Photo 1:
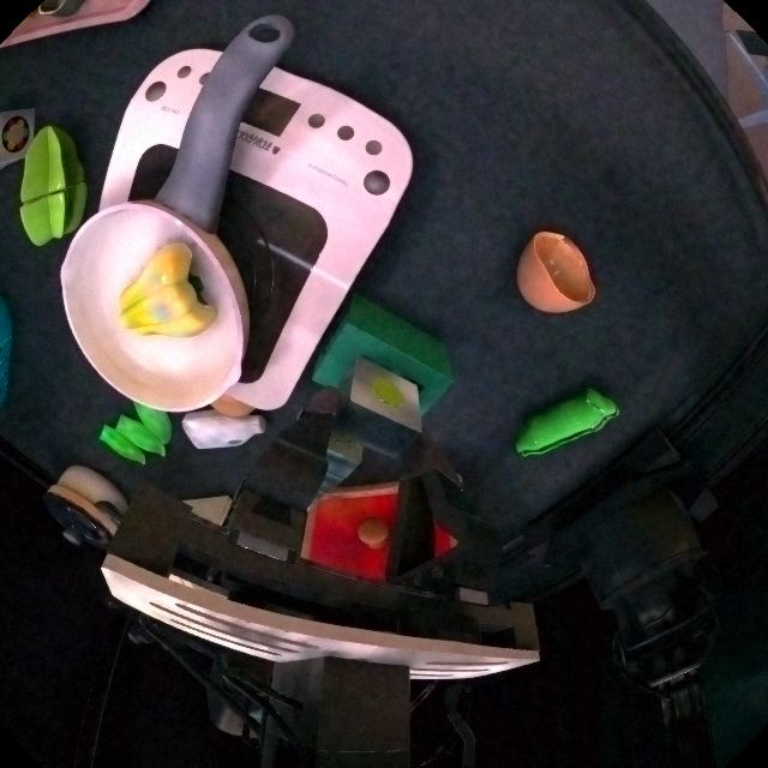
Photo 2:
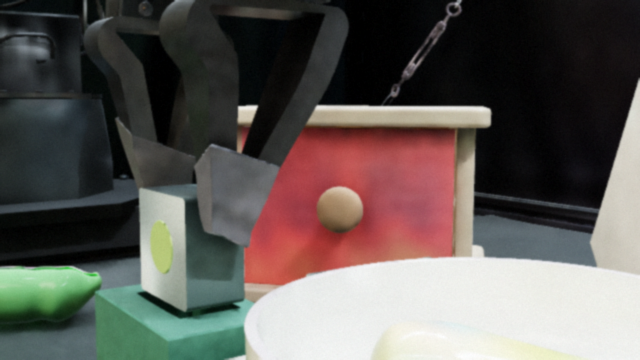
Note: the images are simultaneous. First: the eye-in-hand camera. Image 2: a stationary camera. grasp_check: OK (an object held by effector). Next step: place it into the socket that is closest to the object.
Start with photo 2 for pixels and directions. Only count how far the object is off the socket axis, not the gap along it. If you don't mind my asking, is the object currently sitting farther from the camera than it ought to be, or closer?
closer
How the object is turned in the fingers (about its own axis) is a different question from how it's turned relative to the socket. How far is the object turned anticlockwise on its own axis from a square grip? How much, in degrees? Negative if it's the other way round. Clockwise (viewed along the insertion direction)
2
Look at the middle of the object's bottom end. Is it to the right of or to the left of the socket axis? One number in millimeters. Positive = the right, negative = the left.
1.7
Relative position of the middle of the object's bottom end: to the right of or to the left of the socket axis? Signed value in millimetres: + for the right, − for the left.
1.7
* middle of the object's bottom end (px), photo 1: (377, 384)
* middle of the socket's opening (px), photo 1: (384, 385)
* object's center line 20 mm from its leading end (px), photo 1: (376, 408)
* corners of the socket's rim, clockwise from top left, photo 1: (364, 354), (425, 386), (402, 413), (343, 384)
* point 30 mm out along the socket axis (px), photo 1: (383, 422)
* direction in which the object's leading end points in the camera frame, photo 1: [0.01, -0.59, 0.81]
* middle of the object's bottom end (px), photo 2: (191, 295)
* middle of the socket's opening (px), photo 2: (186, 299)
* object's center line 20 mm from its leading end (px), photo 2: (190, 239)
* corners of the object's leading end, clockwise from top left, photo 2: (141, 288), (195, 280), (244, 302), (186, 313)
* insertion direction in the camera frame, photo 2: [0.00, 0.99, 0.11]
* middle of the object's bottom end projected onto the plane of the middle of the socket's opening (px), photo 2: (191, 303)
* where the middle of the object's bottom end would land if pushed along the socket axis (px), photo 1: (377, 381)
